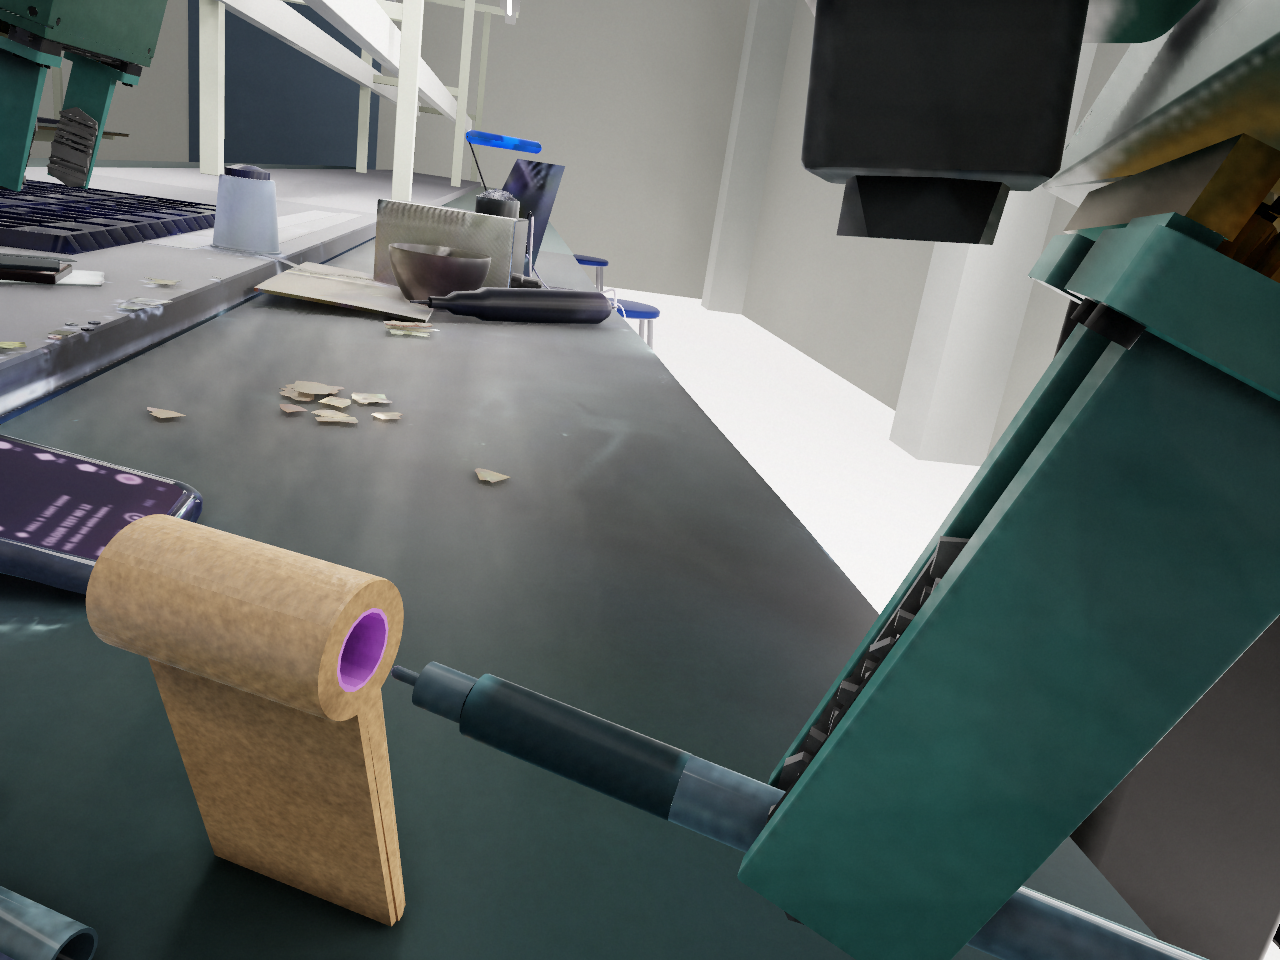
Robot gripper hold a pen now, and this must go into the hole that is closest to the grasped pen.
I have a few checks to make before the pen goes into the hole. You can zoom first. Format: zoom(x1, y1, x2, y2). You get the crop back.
zoom(290, 500, 610, 820)
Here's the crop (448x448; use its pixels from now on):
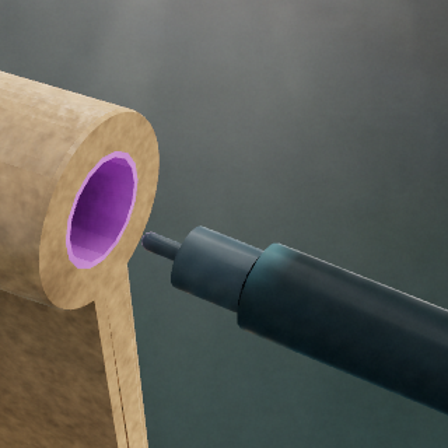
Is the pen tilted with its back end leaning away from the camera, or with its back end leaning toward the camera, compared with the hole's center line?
Away
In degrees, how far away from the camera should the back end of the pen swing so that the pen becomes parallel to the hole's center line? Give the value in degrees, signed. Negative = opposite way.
-3
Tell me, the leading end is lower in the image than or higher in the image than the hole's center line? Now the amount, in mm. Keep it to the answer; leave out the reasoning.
Lower, 1.5 mm
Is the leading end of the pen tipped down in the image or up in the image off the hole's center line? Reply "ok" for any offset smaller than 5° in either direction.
ok
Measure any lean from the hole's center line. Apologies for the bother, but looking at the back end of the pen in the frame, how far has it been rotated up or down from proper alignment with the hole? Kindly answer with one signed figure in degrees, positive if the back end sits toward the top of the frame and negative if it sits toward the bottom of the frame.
-4°
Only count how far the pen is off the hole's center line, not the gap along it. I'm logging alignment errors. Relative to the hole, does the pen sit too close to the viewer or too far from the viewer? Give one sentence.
It sits too close to the viewer.
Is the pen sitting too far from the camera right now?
No
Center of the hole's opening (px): [103, 209]
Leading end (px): [142, 238]
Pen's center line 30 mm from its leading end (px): [402, 343]
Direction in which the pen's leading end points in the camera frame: [-0.92, -0.30, 0.23]
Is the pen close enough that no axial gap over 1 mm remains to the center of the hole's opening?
No
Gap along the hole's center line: 6.3 mm
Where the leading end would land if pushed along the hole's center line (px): [91, 221]
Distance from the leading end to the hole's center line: 2.1 mm
